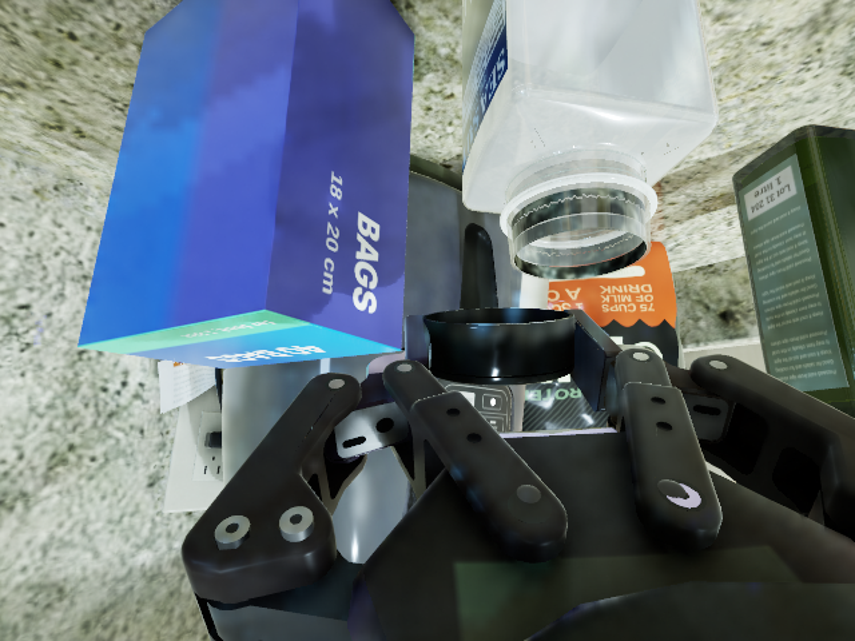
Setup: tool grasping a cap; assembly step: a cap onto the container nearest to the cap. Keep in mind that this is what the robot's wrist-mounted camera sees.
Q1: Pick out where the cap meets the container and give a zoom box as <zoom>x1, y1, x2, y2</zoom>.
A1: <zoom>330, 100, 770, 540</zoom>
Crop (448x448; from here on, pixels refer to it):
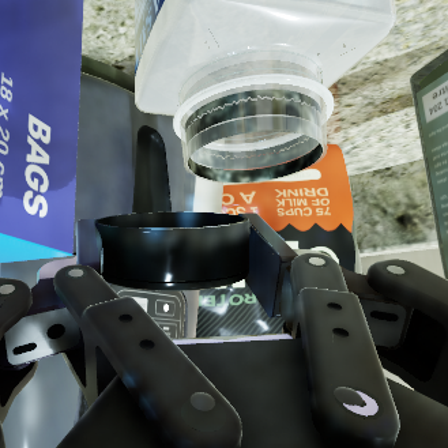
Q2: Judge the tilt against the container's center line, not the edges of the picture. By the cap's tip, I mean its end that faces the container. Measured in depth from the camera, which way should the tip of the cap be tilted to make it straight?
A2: Away from the camera
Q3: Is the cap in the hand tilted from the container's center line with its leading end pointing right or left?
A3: Right
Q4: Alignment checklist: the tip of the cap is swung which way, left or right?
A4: right
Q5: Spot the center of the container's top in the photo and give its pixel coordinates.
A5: [252, 160]
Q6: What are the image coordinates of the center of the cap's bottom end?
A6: [169, 219]
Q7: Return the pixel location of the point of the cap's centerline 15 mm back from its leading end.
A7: [169, 260]
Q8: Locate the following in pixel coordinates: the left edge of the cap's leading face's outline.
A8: [95, 219]
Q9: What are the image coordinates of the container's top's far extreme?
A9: [248, 183]
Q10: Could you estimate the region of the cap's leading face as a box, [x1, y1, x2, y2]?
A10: [93, 211, 249, 229]
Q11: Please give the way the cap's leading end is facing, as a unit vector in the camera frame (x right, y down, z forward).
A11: [-0.03, -0.99, -0.12]
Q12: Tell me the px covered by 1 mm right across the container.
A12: 2.9
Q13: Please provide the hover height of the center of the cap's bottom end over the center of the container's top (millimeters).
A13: 22 mm
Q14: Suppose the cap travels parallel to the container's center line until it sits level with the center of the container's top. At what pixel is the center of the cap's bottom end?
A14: [168, 163]
